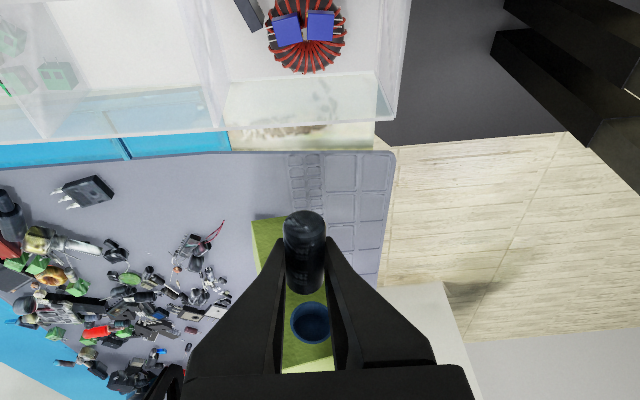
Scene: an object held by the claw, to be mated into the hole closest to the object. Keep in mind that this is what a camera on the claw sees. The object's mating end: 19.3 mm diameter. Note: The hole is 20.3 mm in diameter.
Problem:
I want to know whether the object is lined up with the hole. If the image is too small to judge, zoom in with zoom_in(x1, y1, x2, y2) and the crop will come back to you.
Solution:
zoom_in(230, 190, 430, 390)
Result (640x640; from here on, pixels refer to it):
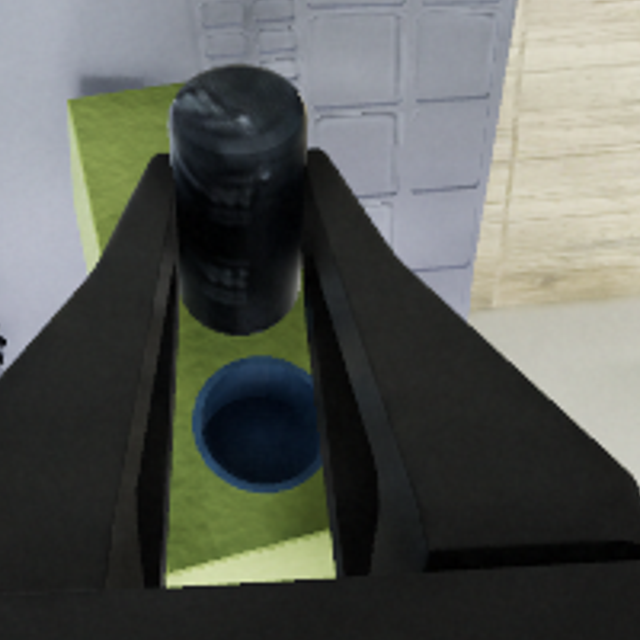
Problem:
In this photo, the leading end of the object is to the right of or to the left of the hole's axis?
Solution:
left
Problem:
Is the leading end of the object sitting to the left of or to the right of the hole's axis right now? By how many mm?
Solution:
left, 6.8 mm
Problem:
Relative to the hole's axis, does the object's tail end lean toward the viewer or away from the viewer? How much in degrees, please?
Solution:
away, 4.4 degrees
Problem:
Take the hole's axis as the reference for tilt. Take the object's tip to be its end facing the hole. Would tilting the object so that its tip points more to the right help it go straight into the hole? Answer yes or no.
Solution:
no
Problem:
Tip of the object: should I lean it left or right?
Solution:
Left.
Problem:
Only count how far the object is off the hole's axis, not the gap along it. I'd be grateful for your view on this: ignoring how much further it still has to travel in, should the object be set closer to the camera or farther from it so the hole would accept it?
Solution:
closer
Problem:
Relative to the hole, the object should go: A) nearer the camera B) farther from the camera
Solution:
A
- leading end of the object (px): (239, 291)
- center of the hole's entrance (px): (263, 421)
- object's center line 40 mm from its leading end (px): (236, 107)
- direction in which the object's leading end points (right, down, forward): [-0.02, 0.77, 0.63]
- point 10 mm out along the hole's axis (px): (268, 391)
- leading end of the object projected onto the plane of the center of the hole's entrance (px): (233, 342)
